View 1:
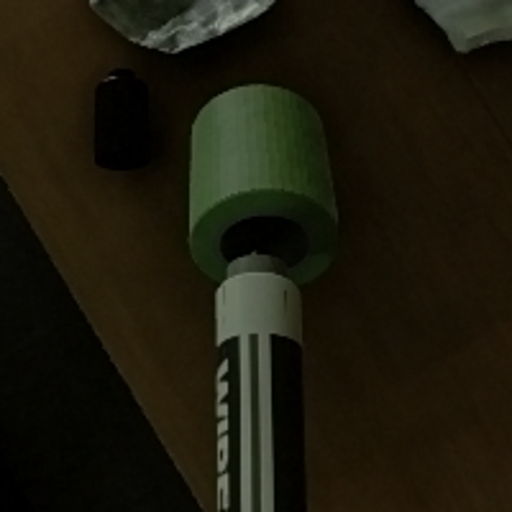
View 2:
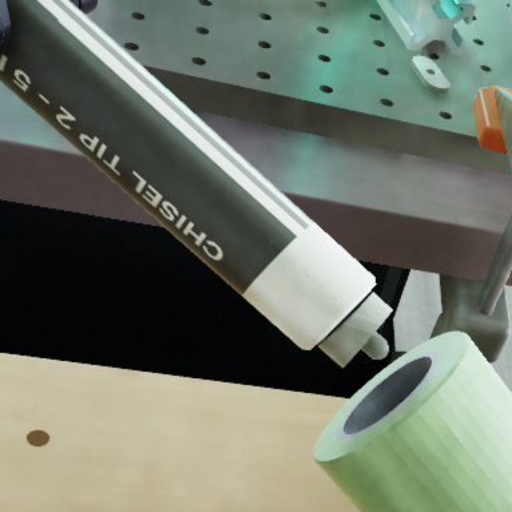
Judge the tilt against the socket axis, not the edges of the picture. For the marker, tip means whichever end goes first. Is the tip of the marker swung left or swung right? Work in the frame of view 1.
It's swung right.
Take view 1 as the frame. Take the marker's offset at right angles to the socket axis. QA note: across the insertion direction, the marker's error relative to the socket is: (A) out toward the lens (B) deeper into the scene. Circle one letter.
A
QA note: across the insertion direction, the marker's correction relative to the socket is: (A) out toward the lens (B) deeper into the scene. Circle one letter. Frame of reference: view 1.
B
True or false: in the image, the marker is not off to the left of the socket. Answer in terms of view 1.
False
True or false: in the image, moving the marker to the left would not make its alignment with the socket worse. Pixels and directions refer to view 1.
False
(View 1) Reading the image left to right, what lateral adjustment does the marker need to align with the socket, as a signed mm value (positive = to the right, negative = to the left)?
+2 mm
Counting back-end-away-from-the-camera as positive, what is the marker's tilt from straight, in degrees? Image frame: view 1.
12.6 degrees
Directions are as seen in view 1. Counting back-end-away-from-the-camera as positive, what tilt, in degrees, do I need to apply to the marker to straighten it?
-12.6 degrees
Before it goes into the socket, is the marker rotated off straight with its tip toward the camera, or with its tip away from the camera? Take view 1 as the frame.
It's rotated with its tip toward the camera.
